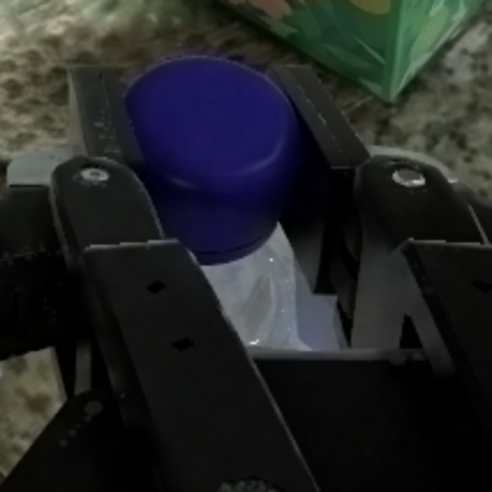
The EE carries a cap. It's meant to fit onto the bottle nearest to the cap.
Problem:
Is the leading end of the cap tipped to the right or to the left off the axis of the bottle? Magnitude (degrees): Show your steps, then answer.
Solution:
Leading end at (193, 191)
20 mm back along its center line: (210, 117)
If it were straight, that would be at (180, 136)
The difference has a component of 34.3 px to the right
At about 6.53 px/mm, that's 34.3 / 6.53 = 5.3 mm
Its top leans asin(5.3 / 20) = 15° that way, so its leading end points to the left
Answer: 15° left
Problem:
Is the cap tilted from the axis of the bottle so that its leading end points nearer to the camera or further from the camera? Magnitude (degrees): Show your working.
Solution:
Leading end at (193, 191)
20 mm back along its center line: (210, 117)
If it were straight, that would be at (180, 136)
The difference has a component of 14.8 px further from the camera
At about 5.69 px/mm, that's 14.8 / 5.69 = 2.6 mm
Its top leans asin(2.6 / 20) = 7° that way, so its leading end points nearer to the camera
Answer: 7° nearer
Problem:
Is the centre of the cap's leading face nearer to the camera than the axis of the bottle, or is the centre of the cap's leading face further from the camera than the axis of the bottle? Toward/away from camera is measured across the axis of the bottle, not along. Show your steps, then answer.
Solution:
Leading end at (193, 191), bottle at (202, 267)
Gap along the axis ≈ 22.7 mm
Pushed straight on, it lands at (206, 241)
Its miss has a component of 24.5 px further from the camera
Scale that way ≈ 5.1 px/mm
Offset = 24.5 / 5.1 = 4.8 mm
Answer: further
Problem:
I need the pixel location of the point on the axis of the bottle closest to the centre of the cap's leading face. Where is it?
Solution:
(189, 219)
